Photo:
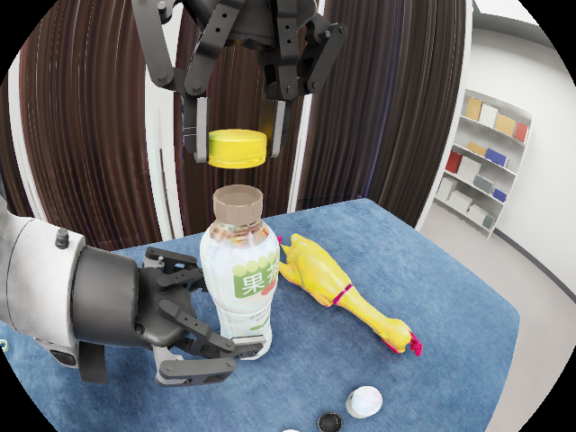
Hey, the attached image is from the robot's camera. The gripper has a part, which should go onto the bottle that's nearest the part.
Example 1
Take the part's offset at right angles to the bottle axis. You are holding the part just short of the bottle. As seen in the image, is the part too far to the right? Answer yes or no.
No
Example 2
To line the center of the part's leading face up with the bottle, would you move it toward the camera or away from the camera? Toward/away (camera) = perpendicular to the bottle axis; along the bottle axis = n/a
Toward
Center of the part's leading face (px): (235, 159)
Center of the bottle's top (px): (238, 194)
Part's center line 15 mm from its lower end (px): (236, 136)
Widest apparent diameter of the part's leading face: 60 px
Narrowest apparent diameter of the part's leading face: 18 px
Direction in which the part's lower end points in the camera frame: [-0.11, 0.85, 0.51]
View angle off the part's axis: 73.0 degrees
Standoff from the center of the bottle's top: 22.7 mm
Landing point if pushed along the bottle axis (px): (234, 190)
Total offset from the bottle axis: 6.4 mm
